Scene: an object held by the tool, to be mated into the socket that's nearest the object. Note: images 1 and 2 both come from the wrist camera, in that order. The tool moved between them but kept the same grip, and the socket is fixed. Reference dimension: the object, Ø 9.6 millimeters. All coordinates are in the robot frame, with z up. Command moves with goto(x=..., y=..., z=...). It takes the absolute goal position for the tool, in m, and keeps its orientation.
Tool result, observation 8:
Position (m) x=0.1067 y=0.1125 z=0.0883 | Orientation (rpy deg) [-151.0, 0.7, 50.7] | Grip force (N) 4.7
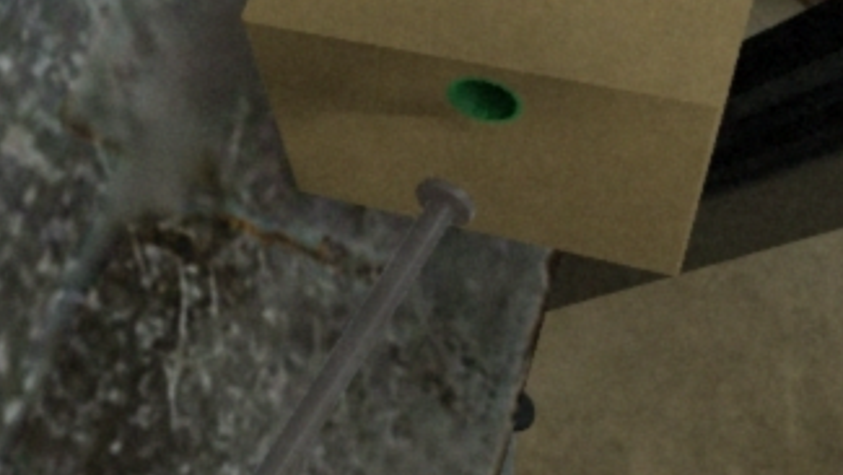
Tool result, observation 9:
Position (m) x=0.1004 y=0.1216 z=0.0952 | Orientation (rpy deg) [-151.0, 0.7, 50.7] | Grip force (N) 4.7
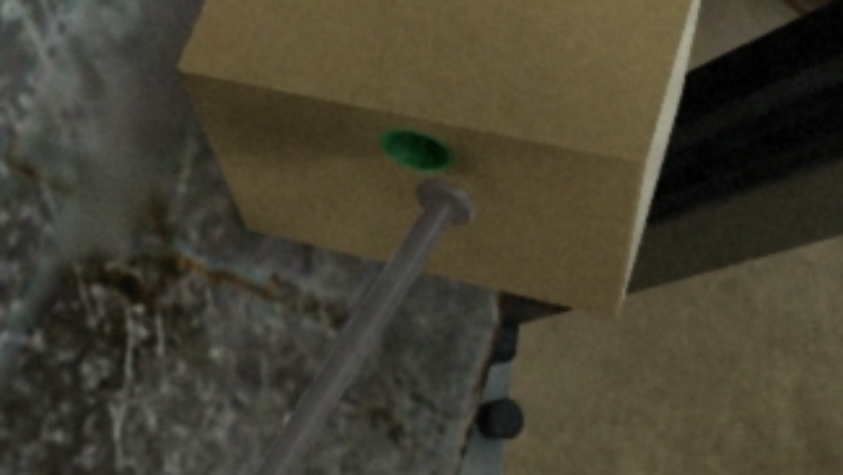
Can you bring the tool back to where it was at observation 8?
goto(x=0.1067, y=0.1125, z=0.0883)
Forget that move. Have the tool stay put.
goto(x=0.1004, y=0.1216, z=0.0952)
